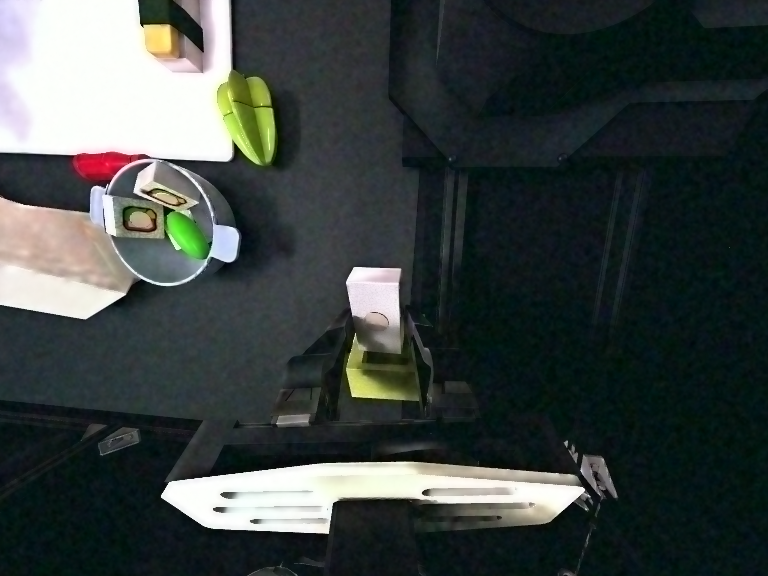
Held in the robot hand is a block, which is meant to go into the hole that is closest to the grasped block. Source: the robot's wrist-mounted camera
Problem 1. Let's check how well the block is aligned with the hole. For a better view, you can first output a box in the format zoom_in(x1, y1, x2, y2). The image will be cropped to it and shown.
zoom_in(310, 260, 450, 400)
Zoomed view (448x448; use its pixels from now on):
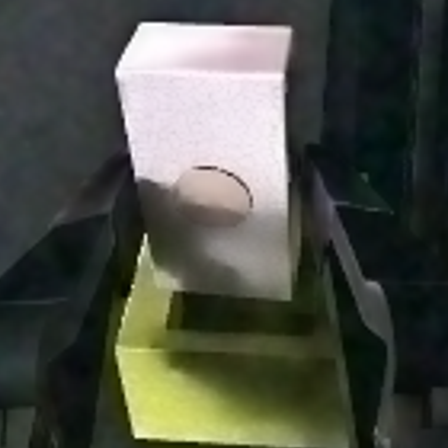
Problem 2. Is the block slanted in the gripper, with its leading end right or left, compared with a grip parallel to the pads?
Right
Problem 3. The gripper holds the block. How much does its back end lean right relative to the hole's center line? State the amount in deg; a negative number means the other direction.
-1
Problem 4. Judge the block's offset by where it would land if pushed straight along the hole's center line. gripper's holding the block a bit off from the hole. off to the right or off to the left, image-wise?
to the left
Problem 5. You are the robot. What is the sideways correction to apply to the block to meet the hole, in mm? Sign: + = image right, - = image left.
+2.6 mm
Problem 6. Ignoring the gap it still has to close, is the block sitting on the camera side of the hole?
No
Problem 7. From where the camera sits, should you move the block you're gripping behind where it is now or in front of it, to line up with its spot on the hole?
In front
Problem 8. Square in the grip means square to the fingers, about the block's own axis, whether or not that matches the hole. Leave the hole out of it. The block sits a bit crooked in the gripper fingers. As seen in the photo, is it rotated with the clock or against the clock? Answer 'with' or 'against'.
with
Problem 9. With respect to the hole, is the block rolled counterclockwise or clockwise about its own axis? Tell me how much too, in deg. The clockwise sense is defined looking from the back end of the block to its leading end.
4° clockwise
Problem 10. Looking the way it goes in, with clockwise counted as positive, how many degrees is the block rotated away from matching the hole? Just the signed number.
+4
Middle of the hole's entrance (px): (242, 299)
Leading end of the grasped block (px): (230, 267)
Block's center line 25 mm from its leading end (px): (223, 198)
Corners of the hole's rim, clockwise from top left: (177, 265), (315, 270), (314, 336), (164, 330)
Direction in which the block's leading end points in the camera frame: [0.07, 0.82, 0.57]
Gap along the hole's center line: 1.4 mm
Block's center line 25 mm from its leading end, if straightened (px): (224, 198)
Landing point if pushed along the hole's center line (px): (230, 270)
